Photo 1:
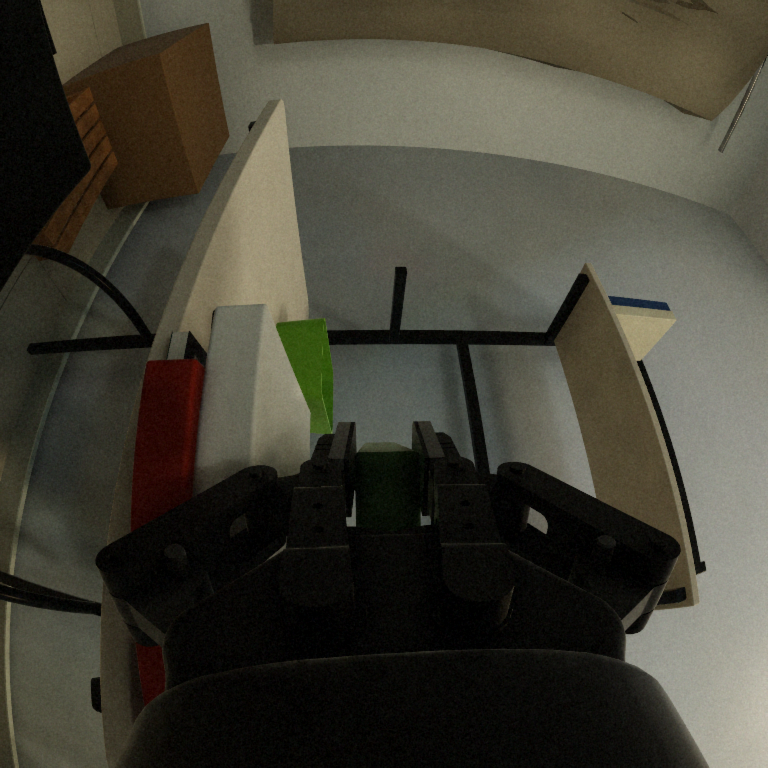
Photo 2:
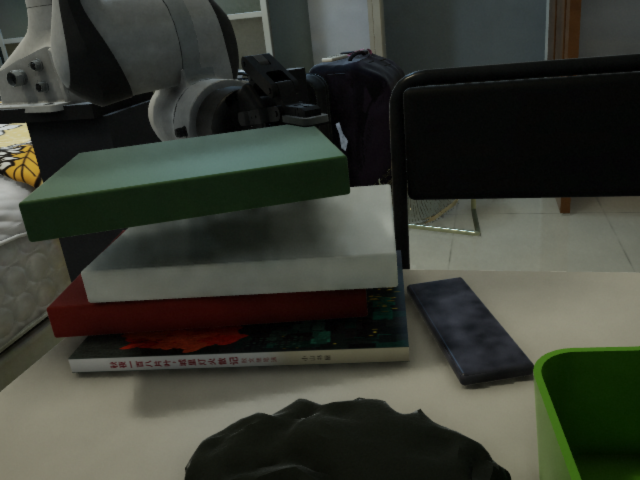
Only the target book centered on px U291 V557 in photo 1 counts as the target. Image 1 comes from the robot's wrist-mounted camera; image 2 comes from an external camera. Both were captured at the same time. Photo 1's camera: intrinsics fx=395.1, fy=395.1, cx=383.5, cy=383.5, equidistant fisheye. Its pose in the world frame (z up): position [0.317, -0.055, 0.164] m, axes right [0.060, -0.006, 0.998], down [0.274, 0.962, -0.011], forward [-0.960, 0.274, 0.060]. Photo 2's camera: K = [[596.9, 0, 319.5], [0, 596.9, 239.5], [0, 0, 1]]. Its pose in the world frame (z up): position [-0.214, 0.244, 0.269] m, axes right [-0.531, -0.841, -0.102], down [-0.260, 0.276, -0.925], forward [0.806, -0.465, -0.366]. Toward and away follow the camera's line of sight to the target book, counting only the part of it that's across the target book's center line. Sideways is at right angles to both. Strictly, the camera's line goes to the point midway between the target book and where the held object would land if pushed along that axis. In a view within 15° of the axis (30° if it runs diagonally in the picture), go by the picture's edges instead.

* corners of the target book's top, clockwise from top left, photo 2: (78, 272), (156, 200), (390, 183), (396, 253)
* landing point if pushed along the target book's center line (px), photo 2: (208, 236)
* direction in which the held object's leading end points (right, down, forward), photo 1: [-1.00, 0.01, -0.03]
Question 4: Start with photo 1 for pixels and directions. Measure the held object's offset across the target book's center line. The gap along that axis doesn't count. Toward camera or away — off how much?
27.4 mm away from the camera.
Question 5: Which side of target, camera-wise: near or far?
Far.
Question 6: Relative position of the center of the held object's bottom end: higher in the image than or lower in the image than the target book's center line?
lower
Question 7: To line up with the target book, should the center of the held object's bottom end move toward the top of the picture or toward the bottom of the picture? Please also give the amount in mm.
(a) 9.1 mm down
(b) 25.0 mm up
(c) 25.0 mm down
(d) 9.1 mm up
b
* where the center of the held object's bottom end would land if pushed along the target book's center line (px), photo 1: (300, 603)
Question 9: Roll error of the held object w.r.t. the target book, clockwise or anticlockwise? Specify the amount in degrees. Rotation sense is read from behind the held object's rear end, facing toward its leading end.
anticlockwise, 14 degrees
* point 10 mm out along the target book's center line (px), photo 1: (311, 557)
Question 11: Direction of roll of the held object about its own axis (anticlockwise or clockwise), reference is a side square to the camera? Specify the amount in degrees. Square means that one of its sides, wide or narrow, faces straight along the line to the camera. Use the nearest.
anticlockwise, 25 degrees
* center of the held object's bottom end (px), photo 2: (199, 187)
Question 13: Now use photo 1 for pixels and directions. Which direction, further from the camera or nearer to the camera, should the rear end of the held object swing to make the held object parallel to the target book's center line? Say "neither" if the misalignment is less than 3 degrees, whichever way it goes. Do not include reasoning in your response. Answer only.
neither
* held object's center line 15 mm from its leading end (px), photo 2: (195, 165)
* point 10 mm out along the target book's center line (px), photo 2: (252, 209)
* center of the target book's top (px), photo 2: (254, 222)
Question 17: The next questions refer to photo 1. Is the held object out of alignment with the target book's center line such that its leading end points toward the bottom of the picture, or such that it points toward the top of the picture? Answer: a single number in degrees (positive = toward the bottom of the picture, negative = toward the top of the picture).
-1
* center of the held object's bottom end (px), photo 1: (364, 603)
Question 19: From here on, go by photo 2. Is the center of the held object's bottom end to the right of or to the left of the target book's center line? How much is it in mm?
left, 33.9 mm
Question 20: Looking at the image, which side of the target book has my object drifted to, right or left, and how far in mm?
Left, 33.9 mm
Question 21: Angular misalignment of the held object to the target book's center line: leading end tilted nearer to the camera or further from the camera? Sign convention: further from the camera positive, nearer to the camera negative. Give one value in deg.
-2
